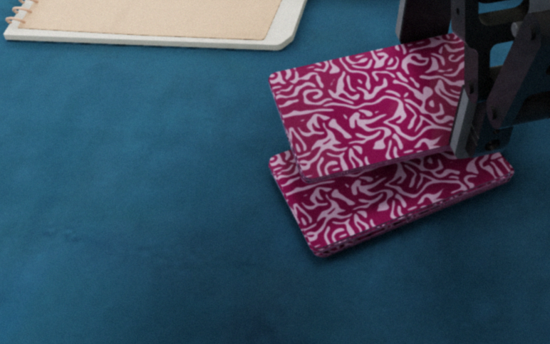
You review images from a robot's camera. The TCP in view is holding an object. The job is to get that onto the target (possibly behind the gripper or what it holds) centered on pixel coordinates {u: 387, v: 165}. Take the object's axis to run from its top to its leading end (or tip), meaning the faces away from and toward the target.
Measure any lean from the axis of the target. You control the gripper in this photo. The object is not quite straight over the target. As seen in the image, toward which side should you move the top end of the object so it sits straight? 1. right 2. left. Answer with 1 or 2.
2
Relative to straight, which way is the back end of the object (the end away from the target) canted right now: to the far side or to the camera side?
Camera side
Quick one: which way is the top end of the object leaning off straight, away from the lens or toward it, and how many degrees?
Toward the lens, 8°
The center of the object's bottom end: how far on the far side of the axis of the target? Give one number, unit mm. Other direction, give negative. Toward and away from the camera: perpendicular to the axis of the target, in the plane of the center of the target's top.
+14.9
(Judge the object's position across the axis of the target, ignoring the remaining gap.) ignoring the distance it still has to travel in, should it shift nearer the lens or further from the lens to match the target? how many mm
nearer the lens, 14.9 mm
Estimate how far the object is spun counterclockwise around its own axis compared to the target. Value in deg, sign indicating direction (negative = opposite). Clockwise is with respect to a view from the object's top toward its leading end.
-5
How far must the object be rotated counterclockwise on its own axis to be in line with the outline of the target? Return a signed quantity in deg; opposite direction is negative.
+5
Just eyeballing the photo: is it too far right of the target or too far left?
It's too far right.
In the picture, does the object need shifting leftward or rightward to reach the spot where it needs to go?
It needs shifting leftward.
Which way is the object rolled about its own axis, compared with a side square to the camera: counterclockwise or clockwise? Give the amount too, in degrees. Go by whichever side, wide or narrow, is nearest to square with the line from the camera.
Counterclockwise, 22°
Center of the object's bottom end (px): (387, 106)
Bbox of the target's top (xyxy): [265, 89, 515, 252]
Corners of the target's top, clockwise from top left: (265, 157), (451, 89), (515, 172), (313, 252)
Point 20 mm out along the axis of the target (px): (382, 130)
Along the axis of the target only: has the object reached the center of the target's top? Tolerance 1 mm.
No
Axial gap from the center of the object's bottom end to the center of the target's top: 18.6 mm
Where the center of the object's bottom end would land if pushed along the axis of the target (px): (391, 139)
